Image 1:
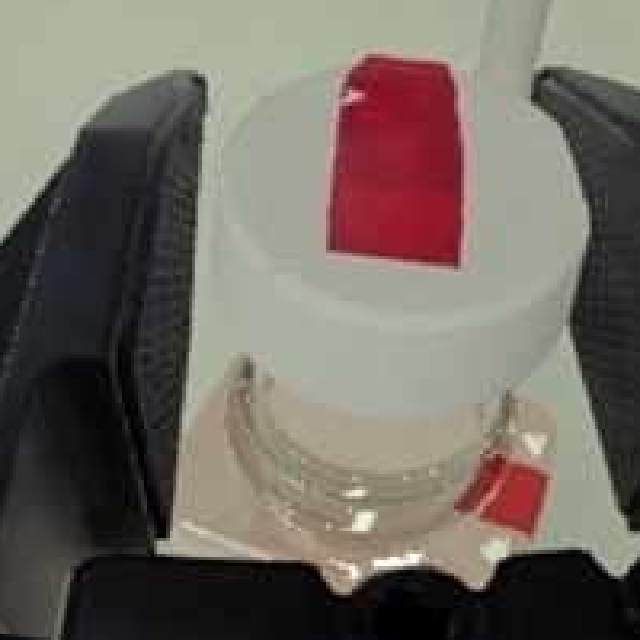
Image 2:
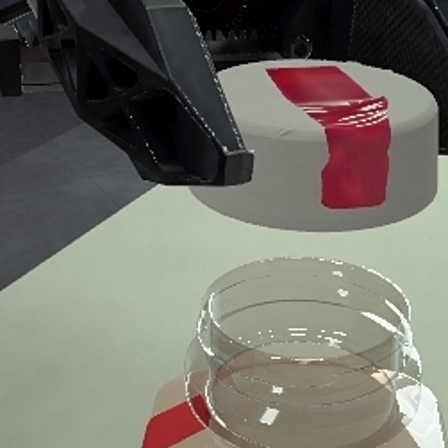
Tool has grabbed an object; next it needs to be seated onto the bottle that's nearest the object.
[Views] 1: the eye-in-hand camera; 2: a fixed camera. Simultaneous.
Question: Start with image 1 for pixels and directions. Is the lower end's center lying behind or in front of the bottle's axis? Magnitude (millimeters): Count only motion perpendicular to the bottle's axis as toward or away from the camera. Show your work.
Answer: Image 1: lower end at [395, 263], bottle at [381, 361]
Image 2: lower end at [311, 179], bottle at [306, 303]
Let g be the gap along the axis, d the offset away from image 1's camera, and s the offset to the right in image 1
s ≈ -0.2 mm
In image 1 it looks 11.0 mm out along the axis: 0.56 g + 0.83 d = 11.0
In image 2 it looks 19.9 mm out along the axis: 0.87 g - 0.49 d - 0.12 s = 19.9
Solving: g = 22.0 mm, d = -1.6 mm
Final answer: In front, 1.6 mm

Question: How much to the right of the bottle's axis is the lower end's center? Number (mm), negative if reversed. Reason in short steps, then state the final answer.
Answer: Lower end at [395, 263], bottle at [381, 361]
Gap along the axis ≈ 22.0 mm
Pushed straight on, it lands at [378, 371]
Its miss has a component of 1.4 px to the left
Scale that way ≈ 7.81 px/mm
Offset = 1.4 / 7.81 = 0.2 mm
Final answer: -0.2
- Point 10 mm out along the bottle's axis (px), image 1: [388, 316]
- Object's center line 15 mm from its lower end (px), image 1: [408, 167]
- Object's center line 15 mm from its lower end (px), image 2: [315, 89]
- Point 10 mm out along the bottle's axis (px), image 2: [308, 250]
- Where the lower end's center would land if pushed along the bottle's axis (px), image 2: [305, 298]
